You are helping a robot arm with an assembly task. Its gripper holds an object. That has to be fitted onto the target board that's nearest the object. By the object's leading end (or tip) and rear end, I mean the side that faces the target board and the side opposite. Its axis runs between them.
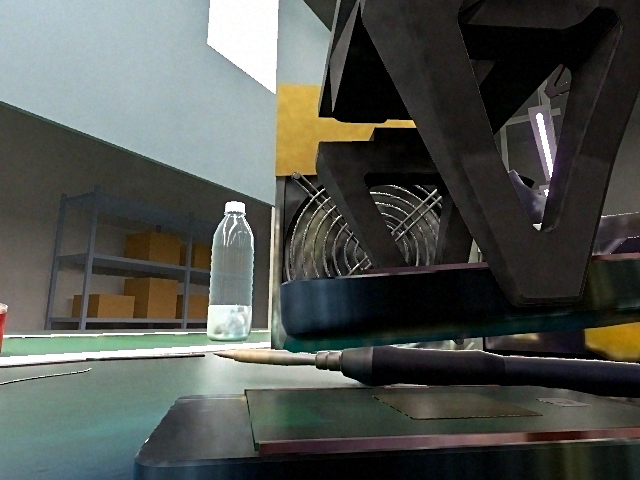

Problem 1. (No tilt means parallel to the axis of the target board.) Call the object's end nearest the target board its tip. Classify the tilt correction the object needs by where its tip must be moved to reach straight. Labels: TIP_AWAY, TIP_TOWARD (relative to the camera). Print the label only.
TIP_AWAY

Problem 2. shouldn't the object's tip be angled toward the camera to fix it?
no

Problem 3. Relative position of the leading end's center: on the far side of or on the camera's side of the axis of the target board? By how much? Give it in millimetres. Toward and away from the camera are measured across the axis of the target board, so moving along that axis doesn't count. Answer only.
22.8 mm to the far side

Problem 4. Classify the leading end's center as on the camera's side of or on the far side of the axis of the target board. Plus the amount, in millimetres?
22.8 mm to the far side

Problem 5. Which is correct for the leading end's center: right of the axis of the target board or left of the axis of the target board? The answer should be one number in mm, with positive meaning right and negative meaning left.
+12.0

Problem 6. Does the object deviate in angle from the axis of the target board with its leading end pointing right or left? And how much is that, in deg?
7 degrees right

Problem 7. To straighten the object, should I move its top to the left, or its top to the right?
Top to the right

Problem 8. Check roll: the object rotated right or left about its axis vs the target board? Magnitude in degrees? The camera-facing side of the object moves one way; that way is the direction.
5 degrees left

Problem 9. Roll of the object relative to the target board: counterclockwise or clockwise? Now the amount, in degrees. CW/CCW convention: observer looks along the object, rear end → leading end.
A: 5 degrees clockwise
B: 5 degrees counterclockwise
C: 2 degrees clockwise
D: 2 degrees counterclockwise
A

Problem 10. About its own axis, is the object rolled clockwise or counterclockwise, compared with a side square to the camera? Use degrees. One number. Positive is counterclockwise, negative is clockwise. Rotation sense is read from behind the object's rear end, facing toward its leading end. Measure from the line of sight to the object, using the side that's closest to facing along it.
+27
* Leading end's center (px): (489, 332)
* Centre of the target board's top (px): (440, 403)
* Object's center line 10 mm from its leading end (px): (482, 295)
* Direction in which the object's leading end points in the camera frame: [0.09, 0.95, -0.29]
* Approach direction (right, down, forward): [-0.01, 0.98, -0.18]
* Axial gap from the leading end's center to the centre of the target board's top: 14.9 mm
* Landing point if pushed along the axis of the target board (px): (492, 391)
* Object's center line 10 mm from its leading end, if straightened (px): (487, 295)
